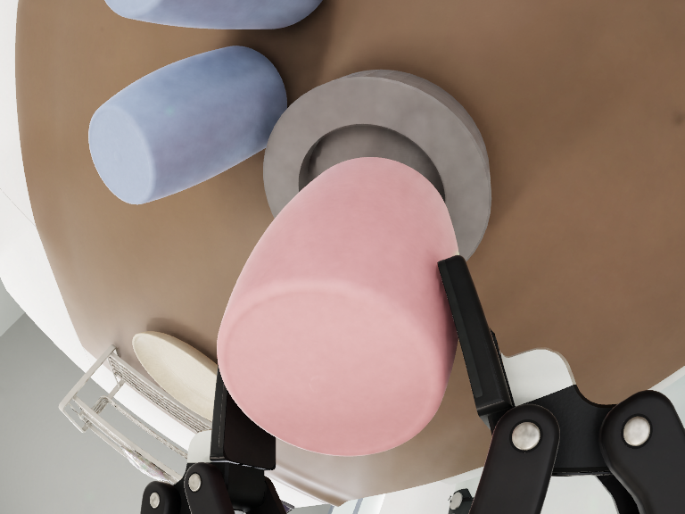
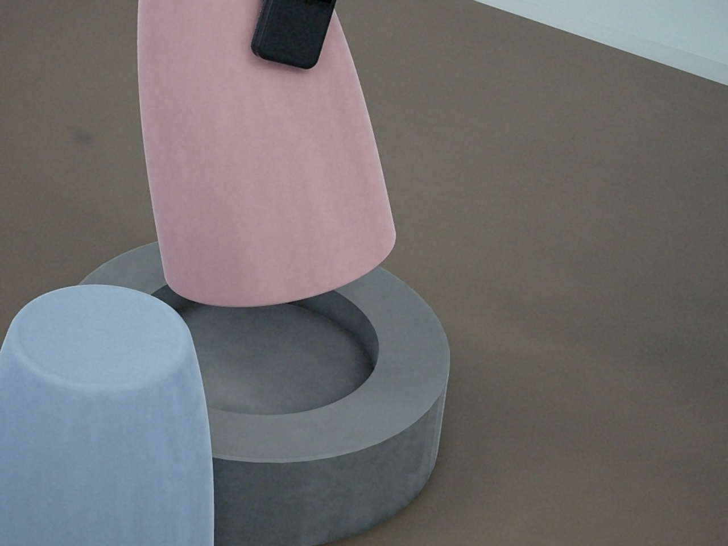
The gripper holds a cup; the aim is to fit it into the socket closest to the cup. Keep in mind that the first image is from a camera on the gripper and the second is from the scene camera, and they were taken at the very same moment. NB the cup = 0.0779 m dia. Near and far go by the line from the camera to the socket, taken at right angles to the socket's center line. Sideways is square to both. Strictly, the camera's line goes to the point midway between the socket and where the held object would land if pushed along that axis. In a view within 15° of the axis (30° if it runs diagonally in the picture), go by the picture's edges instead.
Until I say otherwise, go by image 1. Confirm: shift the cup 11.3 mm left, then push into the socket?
No. Swing the cup's back end 2° left and 18° away from the camera, pivoting on its leading end. Then make that move, and slide it straight in.
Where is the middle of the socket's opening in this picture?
(368, 198)
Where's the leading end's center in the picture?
(371, 238)
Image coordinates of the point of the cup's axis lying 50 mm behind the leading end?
(357, 282)
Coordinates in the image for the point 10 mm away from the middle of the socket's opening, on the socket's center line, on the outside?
(362, 207)
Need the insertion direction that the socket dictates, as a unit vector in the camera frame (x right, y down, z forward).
[0.33, -0.57, 0.75]
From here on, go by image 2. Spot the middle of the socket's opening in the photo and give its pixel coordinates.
(254, 339)
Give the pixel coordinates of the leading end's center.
(280, 255)
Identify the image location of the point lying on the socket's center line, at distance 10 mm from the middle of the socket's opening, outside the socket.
(256, 314)
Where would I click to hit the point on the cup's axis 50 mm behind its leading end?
(253, 116)
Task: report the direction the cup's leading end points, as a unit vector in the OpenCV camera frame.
[0.16, 0.90, 0.41]
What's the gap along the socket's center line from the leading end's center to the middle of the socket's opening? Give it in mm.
28.0 mm
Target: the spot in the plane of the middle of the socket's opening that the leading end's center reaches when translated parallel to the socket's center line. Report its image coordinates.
(273, 324)
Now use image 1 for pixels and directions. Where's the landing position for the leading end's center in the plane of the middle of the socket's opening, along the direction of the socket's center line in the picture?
(385, 211)
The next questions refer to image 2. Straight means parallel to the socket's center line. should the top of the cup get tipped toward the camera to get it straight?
yes
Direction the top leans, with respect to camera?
Away from the camera.
